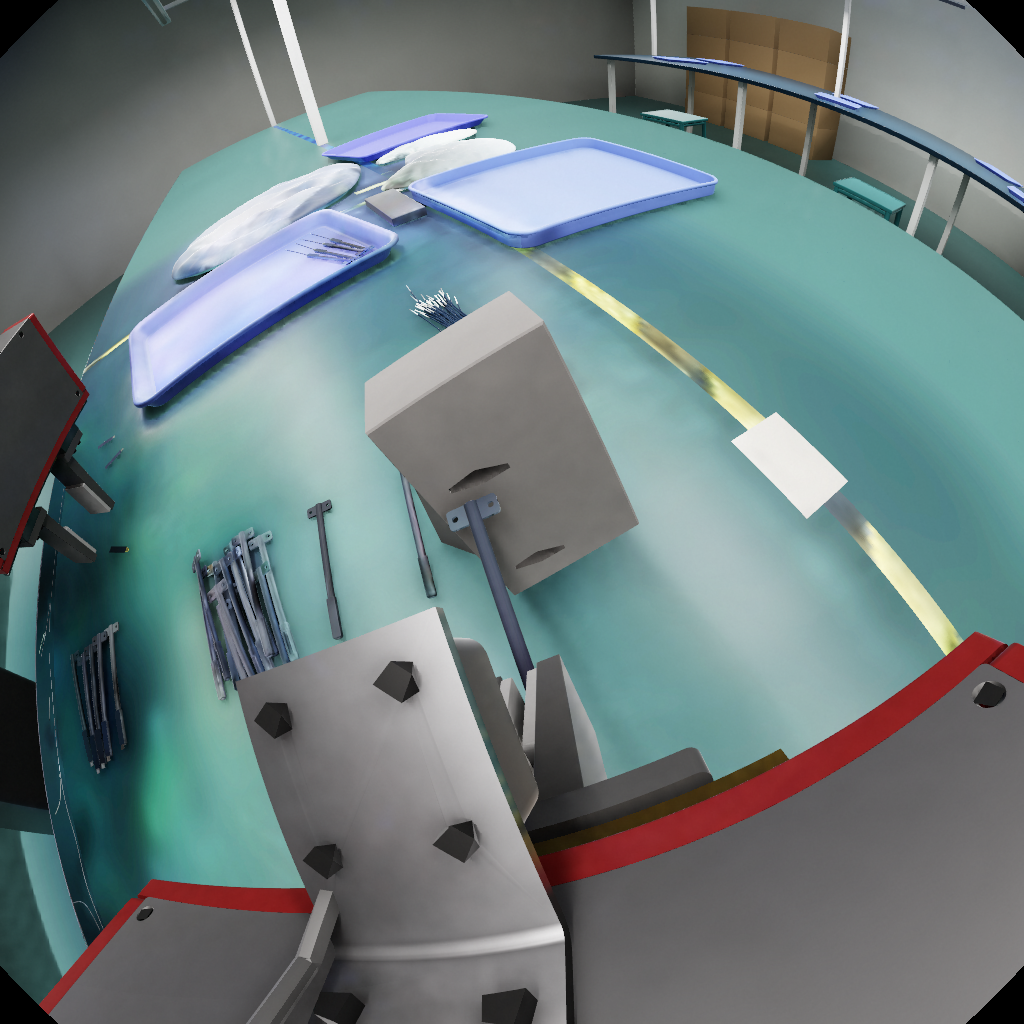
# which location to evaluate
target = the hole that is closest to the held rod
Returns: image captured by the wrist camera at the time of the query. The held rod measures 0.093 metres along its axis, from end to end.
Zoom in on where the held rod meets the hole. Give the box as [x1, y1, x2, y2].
[320, 410, 580, 670]
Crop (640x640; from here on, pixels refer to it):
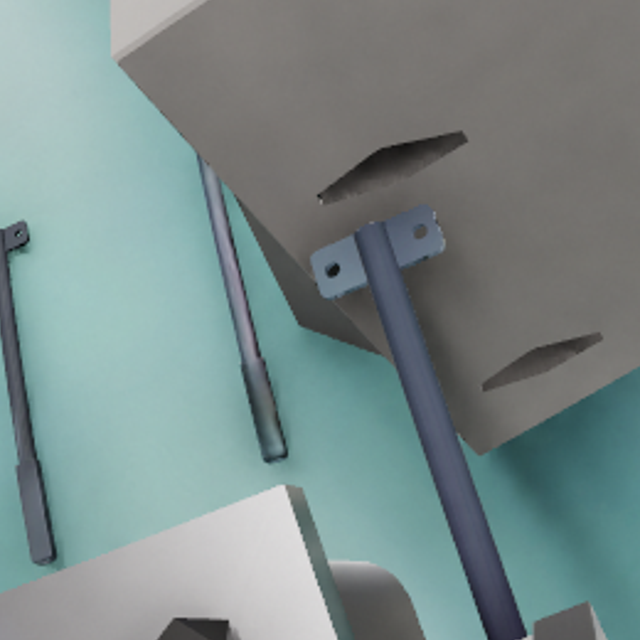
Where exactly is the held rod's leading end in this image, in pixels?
(368, 228)
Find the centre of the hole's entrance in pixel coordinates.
(390, 165)
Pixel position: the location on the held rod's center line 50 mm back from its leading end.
(486, 576)
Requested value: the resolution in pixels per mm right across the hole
7.5
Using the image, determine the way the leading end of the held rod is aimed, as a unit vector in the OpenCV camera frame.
[-0.32, -0.84, 0.45]
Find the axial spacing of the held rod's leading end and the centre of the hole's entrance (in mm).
2.4 mm
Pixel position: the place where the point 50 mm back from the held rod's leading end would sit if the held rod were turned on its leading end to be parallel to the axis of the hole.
(464, 518)
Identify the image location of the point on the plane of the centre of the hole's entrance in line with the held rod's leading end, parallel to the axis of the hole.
(365, 218)
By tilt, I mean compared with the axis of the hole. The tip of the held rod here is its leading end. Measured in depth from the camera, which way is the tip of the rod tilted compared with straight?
Toward the camera
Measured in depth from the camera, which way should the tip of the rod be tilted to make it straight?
Away from the camera
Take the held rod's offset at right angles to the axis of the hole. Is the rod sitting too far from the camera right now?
Yes
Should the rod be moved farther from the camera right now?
No
